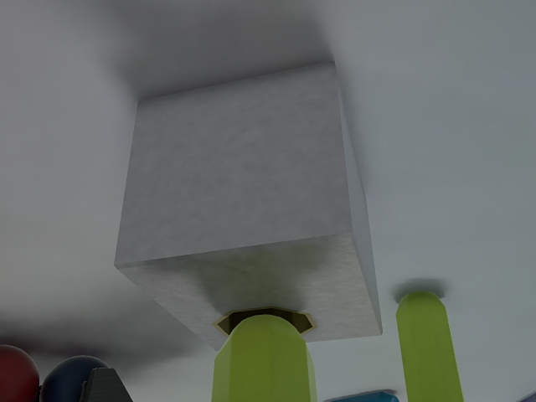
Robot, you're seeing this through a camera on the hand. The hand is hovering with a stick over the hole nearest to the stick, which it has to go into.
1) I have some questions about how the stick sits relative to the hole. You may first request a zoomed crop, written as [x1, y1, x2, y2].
[180, 222, 360, 402]
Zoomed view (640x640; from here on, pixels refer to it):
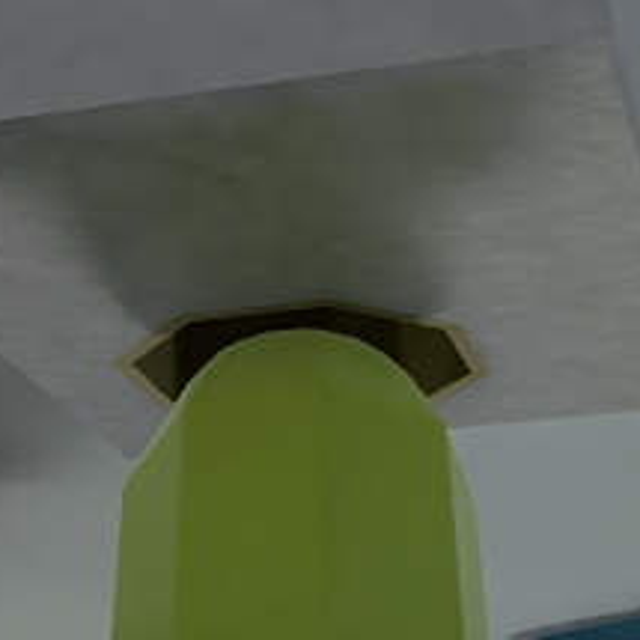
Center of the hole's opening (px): (303, 368)

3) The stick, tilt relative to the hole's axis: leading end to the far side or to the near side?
Far side

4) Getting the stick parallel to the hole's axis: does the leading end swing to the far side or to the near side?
Near side
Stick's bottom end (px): (299, 400)

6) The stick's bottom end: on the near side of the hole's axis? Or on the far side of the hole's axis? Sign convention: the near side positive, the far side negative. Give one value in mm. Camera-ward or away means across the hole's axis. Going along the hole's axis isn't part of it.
6.5
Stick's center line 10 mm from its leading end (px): (301, 543)
